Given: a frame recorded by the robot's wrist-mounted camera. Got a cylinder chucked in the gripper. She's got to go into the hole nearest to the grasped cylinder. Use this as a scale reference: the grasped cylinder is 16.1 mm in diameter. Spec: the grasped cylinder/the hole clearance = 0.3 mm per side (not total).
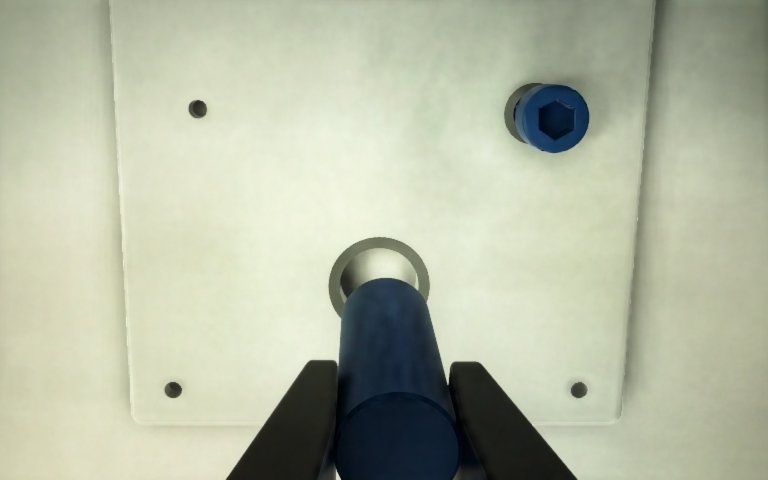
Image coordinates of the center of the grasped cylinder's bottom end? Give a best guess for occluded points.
(385, 319)
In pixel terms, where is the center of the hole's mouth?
(379, 286)
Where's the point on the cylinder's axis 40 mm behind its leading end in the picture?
(394, 420)
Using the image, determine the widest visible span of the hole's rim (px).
79 px
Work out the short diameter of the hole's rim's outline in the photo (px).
75 px
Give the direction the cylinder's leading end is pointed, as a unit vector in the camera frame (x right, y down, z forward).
[-0.03, -0.25, 0.97]
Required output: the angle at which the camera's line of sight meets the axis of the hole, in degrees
16 deg
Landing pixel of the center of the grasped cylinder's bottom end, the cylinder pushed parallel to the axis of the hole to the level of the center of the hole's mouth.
(380, 278)
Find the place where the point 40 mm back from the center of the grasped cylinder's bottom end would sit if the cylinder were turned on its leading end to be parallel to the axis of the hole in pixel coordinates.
(396, 410)
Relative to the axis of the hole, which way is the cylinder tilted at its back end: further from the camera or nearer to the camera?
further
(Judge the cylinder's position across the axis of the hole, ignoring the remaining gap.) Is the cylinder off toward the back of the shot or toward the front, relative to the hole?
Toward the front
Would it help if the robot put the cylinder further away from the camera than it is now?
Yes
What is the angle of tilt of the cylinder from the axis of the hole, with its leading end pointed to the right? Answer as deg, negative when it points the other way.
1
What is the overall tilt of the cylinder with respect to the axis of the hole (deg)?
2 deg
